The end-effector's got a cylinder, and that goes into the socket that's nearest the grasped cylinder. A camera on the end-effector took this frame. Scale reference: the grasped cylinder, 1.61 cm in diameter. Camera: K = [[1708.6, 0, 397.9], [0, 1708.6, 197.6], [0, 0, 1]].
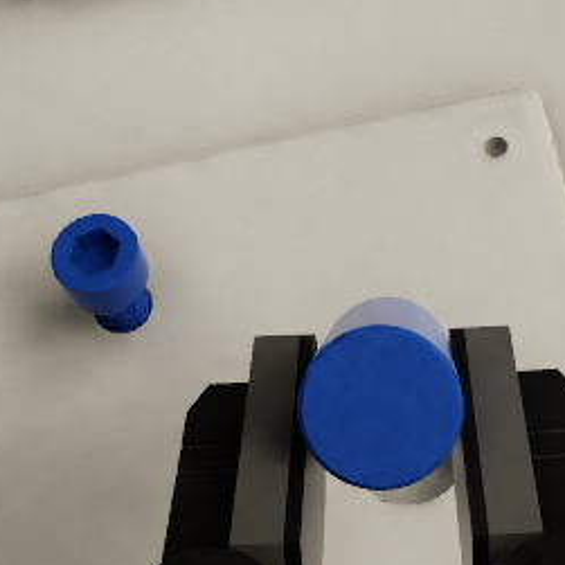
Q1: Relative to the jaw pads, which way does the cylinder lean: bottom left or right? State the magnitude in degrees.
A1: 0 degrees
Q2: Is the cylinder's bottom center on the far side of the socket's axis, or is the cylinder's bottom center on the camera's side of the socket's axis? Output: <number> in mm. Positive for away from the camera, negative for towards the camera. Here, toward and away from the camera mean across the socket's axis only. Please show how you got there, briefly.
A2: Bottom at [387, 360], socket at [407, 446]
Gap along the axis ≈ 35.9 mm
Pushed straight in, it lands at [407, 457]
Its miss has a component of 10.3 px towards the camera
Scale that way ≈ 6.59 px/mm
Offset = 10.3 / 6.59 = 1.6 mm
Answer: -1.6
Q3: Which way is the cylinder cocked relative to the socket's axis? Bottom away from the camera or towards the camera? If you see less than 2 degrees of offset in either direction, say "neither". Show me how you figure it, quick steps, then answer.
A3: Bottom at [387, 360]
30 mm back along its center line: [383, 386]
If it were straight, that would be at [364, 255]
The difference has a component of 118.7 px towards the camera
At about 8.37 px/mm, that's 118.7 / 8.37 = 14.2 mm
Its rear end leans asin(14.2 / 30) = 28° that way, so its bottom points away from the camera
Answer: Away
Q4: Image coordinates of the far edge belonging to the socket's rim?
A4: [396, 391]
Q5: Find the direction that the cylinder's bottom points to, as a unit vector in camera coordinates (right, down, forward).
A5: [0.01, 0.00, 1.00]
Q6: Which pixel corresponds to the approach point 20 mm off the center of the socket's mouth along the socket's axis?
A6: [397, 395]
